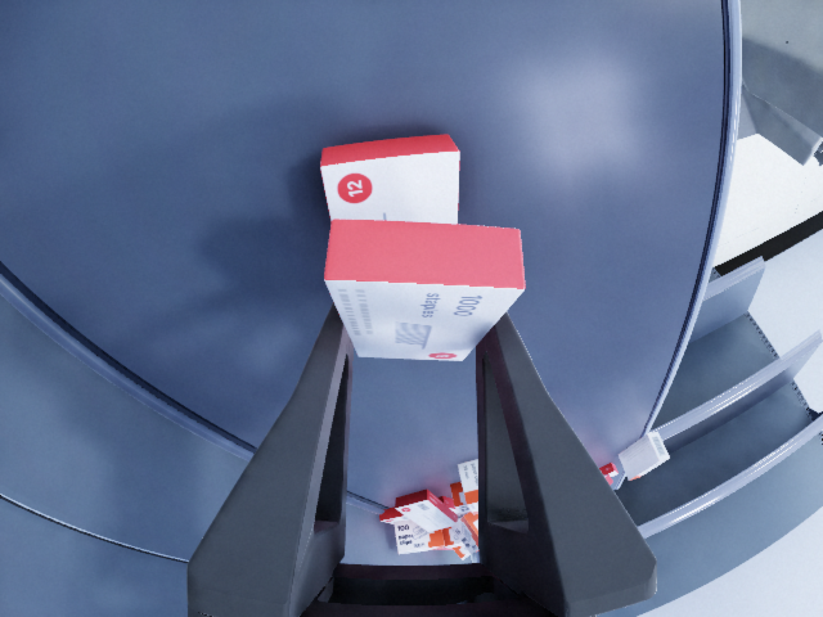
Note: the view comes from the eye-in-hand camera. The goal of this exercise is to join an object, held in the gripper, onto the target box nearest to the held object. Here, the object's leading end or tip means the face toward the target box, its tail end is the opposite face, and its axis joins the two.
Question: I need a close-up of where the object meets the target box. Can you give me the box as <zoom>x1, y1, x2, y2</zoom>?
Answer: <zoom>230, 60, 650, 480</zoom>
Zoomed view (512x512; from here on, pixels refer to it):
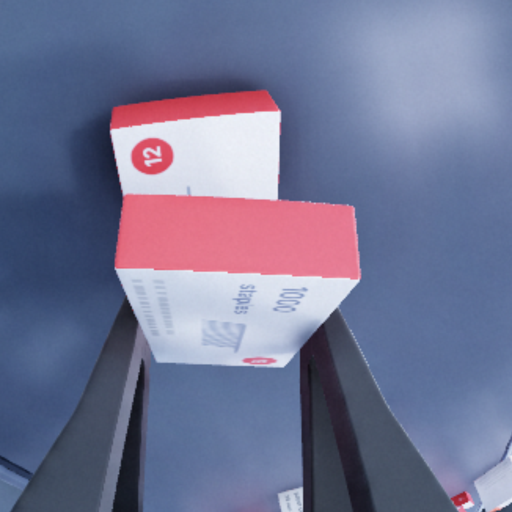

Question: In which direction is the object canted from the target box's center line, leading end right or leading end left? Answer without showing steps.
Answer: right

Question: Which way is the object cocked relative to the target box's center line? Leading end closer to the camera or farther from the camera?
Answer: closer

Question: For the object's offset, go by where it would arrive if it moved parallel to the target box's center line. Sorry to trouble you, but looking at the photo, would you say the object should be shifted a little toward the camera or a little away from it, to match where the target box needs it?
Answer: away

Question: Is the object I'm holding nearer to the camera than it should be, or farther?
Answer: It's nearer than it should be.

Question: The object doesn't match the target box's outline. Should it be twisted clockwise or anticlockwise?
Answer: anticlockwise

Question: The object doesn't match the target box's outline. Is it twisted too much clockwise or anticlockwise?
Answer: clockwise

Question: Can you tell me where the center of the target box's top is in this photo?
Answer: (206, 242)

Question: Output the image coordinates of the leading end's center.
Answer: (228, 277)

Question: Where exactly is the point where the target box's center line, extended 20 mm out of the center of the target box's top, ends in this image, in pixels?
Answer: (217, 299)

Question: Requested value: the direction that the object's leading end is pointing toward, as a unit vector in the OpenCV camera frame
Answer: [0.03, -0.95, 0.32]

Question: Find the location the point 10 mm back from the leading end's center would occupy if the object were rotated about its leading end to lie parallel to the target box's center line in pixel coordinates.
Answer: (236, 311)

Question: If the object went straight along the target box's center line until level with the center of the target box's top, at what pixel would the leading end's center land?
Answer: (217, 230)
